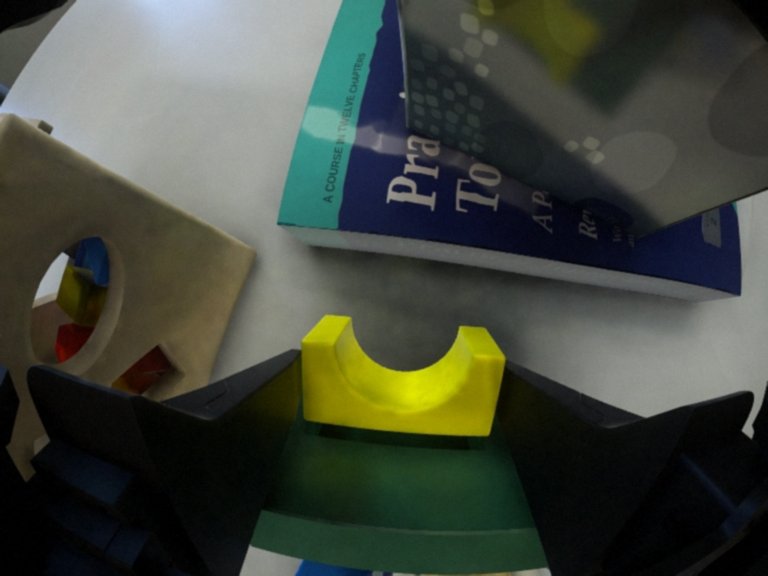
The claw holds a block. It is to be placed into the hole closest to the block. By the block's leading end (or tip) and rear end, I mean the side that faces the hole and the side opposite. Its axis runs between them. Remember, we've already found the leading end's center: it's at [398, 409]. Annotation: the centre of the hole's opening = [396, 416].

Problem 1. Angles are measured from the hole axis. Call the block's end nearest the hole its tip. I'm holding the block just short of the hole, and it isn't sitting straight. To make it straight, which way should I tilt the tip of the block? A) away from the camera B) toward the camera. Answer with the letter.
A
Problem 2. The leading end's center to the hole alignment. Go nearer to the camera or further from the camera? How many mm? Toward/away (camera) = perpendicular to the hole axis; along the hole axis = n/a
Further, 2.8 mm
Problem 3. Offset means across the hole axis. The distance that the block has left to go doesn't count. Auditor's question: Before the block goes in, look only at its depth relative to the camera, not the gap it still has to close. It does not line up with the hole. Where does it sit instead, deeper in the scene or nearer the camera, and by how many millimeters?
Nearer the camera, 2.8 mm
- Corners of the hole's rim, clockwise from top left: [324, 384], [473, 397], [486, 450], [302, 433]
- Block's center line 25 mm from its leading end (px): [403, 343]
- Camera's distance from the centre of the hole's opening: 12.6 cm
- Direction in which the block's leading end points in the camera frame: [-0.06, 0.98, 0.19]
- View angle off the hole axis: 51 degrees
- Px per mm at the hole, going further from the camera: 1.7
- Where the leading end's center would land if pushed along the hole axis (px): [396, 421]
